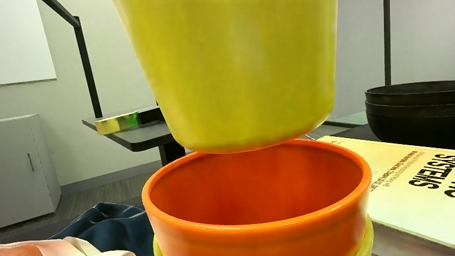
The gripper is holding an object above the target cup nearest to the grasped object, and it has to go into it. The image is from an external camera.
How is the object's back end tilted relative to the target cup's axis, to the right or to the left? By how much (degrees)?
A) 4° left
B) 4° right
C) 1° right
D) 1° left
A
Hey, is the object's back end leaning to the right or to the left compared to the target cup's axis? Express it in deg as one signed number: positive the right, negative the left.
-4
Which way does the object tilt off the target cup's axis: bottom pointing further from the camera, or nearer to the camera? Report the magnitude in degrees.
4° further
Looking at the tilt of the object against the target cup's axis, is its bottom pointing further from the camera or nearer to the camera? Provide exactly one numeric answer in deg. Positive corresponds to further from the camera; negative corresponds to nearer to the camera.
4
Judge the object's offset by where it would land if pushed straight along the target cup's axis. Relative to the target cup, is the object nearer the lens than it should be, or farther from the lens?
Farther
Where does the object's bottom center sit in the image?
[252, 128]
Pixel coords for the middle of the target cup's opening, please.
[250, 166]
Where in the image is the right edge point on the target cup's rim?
[353, 155]
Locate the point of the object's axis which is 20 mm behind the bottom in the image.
[241, 74]
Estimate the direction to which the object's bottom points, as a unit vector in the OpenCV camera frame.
[0.22, 0.94, 0.25]
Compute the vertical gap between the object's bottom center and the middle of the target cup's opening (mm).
13.5
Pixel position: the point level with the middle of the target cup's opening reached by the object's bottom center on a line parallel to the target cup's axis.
[256, 162]
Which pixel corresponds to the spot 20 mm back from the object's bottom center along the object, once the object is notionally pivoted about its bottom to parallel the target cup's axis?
[246, 73]
